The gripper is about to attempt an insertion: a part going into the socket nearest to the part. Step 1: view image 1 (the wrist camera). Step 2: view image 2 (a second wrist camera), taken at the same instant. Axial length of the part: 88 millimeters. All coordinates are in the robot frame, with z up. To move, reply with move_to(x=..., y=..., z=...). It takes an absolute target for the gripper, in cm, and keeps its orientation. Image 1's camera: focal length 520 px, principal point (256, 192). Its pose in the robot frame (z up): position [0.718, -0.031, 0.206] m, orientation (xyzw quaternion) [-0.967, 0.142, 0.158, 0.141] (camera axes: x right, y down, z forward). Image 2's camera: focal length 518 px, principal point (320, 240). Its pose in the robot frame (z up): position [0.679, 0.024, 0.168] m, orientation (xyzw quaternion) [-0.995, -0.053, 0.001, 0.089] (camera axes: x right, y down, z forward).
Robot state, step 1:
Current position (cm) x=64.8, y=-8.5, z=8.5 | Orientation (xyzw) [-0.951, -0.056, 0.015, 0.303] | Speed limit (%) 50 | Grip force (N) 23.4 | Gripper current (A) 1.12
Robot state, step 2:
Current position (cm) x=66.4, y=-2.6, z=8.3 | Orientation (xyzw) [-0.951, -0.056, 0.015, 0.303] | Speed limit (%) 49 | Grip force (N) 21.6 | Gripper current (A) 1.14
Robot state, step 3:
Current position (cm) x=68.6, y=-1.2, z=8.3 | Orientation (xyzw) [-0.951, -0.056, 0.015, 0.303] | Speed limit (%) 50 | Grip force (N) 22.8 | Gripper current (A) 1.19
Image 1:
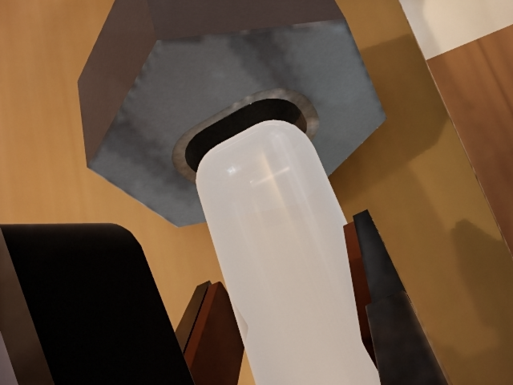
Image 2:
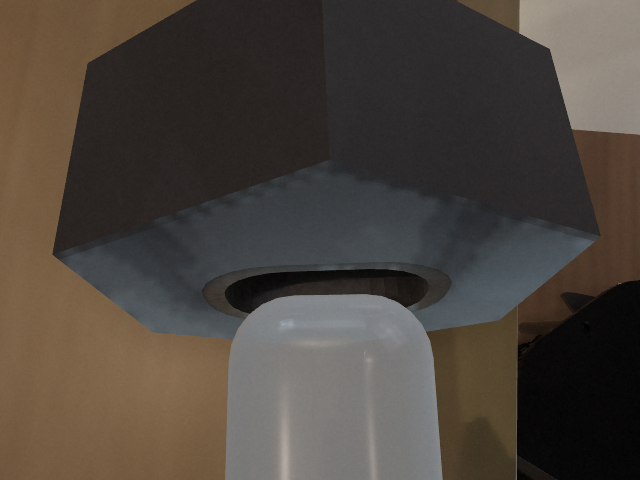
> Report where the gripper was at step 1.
x=64.8, y=-8.5, z=8.5

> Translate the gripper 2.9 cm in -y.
move_to(x=68.6, y=-4.1, z=8.3)
